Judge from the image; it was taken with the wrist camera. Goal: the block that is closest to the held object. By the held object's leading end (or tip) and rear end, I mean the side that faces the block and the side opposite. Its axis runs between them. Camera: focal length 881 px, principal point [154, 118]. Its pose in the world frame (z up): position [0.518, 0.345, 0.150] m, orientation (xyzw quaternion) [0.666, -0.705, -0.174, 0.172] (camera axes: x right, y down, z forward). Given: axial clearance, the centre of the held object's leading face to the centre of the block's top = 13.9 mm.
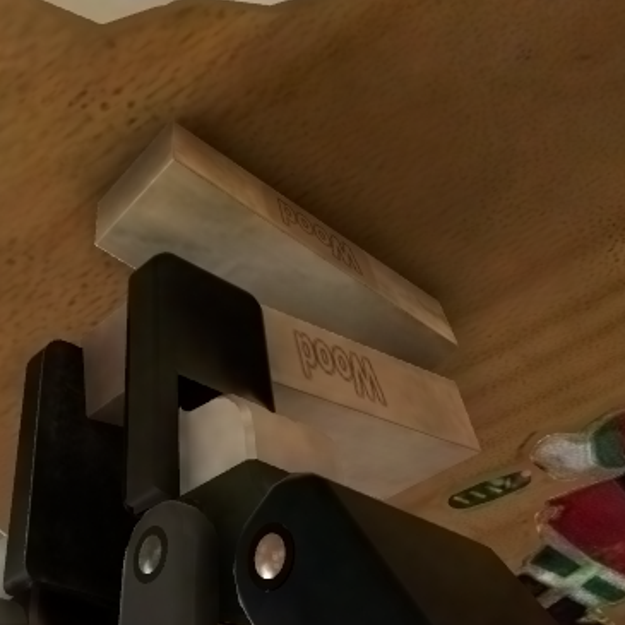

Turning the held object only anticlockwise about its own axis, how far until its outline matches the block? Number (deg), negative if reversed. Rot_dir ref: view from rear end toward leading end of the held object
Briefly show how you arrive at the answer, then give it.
Across its leading end, its midline runs from [237, 390] to [330, 330]
Matched to the block, that would run from [238, 390] to [329, 330]
So it's rolled about 1° clockwise
Answer: +1

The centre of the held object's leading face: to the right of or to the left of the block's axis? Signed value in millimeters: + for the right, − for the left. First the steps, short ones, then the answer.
Leading end at [282, 361], block at [284, 298]
Gap along the axis ≈ 13.9 mm
Pushed straight on, it lands at [272, 311]
Its miss has a component of 13.9 px to the left
Scale that way ≈ 5.1 px/mm
Offset = 13.9 / 5.1 = 2.7 mm
Answer: -2.7

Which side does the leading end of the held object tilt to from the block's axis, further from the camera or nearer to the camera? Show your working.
If it were straight, the held object would be seen about 44° from end-on
It's seen about 62° from end-on
Its rear end leans 62 - 44 = 18° further from the camera, so its leading end points nearer to the camera
Answer: nearer

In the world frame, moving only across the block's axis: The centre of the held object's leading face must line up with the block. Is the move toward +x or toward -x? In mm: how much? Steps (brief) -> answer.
Move to the right ≈ 2.7 mm, along [0.17, -0.99, 0.00]
Move further from the camera ≈ -2.6 mm, along [-0.99, -0.17, 0.00]
x: 2.7 × 0.17 + -2.6 × -0.99 = 3.0 mm
Answer: +x, 3.0 mm

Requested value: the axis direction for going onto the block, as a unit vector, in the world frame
[0.00, 0.00, -1.00]

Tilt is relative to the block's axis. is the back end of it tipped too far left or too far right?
right

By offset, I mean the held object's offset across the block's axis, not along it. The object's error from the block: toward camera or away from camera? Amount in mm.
Away from camera, 2.6 mm.

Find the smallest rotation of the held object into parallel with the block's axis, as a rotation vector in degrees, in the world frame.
[-5, 17, 0]

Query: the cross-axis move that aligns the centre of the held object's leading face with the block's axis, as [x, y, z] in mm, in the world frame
[3.1, -2.3, 0.0]

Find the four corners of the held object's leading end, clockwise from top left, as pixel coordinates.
[78, 338], [169, 266], [455, 380], [364, 431]

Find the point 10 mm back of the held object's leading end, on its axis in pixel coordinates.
[294, 412]

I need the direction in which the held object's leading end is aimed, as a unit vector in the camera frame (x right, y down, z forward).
[-0.11, -0.71, 0.70]

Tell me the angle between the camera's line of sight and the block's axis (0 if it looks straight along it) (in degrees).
41 degrees

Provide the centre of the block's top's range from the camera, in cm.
17.8 cm

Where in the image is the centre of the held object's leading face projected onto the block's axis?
[294, 348]
